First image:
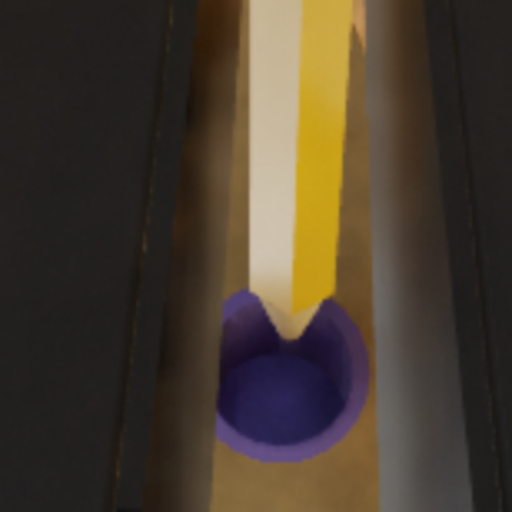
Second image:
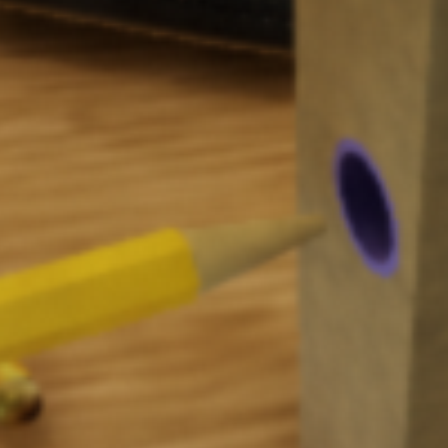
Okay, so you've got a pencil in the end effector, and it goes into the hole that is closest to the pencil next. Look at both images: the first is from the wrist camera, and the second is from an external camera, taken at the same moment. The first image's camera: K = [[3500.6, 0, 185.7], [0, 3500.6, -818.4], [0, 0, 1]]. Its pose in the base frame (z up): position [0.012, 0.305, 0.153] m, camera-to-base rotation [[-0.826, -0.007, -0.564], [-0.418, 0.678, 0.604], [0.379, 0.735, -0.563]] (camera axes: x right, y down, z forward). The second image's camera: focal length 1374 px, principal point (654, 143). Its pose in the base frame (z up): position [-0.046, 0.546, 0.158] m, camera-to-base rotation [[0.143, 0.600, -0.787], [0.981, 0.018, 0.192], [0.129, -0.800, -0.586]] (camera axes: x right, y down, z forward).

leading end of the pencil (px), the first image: (290, 327)
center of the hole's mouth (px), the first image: (279, 370)
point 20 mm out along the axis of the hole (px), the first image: (281, 286)
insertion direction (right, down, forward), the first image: [0.01, 0.60, 0.80]
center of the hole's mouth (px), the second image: (365, 207)
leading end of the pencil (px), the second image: (323, 222)
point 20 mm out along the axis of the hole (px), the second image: (175, 267)
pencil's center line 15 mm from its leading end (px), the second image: (181, 265)
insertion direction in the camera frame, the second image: [0.80, -0.26, 0.54]
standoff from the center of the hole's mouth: 3.9 mm
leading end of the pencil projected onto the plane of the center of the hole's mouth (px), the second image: (357, 211)
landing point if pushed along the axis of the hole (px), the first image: (289, 343)

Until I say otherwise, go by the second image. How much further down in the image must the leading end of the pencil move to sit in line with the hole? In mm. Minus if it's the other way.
-0.2

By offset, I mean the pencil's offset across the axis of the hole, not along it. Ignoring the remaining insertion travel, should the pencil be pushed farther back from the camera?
No.

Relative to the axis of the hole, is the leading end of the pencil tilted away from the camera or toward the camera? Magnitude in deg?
1.4 deg away

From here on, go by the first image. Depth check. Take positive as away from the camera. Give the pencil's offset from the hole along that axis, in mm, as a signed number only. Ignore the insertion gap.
+2.3

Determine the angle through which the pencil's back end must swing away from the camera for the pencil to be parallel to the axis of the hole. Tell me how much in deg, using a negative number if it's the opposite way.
+1.6

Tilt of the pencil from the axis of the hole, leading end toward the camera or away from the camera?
away
